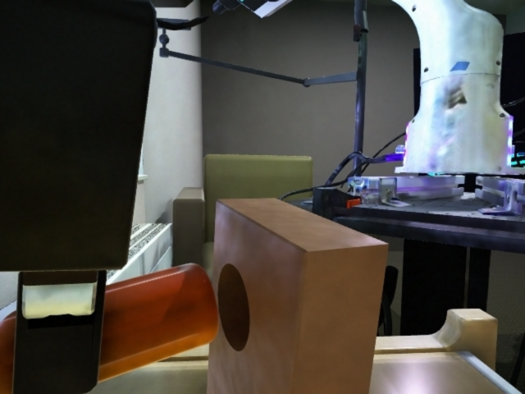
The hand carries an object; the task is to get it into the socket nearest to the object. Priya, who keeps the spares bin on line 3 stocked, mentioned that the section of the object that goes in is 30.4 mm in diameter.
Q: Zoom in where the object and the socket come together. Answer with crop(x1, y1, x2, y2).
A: crop(90, 184, 300, 394)
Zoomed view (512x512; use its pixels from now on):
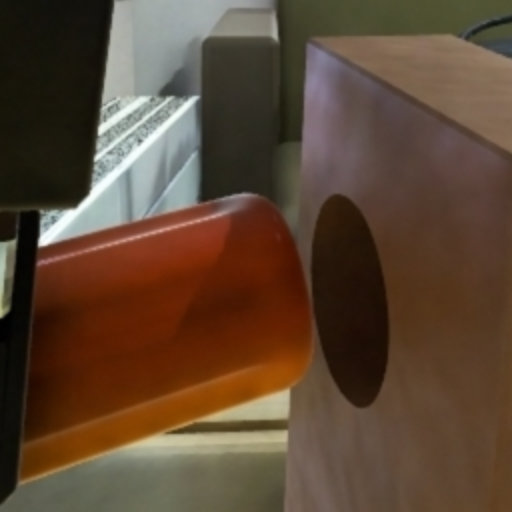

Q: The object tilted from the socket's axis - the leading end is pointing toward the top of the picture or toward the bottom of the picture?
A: up

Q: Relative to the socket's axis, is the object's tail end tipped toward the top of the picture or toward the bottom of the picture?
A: down

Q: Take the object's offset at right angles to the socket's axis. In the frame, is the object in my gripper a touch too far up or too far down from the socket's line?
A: up

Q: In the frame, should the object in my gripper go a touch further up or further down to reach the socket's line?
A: down

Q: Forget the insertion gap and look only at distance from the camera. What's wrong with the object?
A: Too far from the camera.

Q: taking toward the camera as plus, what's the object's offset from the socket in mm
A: -4.0 mm

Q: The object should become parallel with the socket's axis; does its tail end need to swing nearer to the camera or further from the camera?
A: nearer
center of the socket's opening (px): (346, 298)
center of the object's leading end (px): (291, 279)
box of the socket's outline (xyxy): [310, 193, 389, 407]
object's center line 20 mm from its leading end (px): (162, 318)
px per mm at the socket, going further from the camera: 2.3
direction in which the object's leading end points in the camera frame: [0.90, -0.18, 0.39]
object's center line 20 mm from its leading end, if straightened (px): (161, 298)
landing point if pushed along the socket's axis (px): (334, 273)
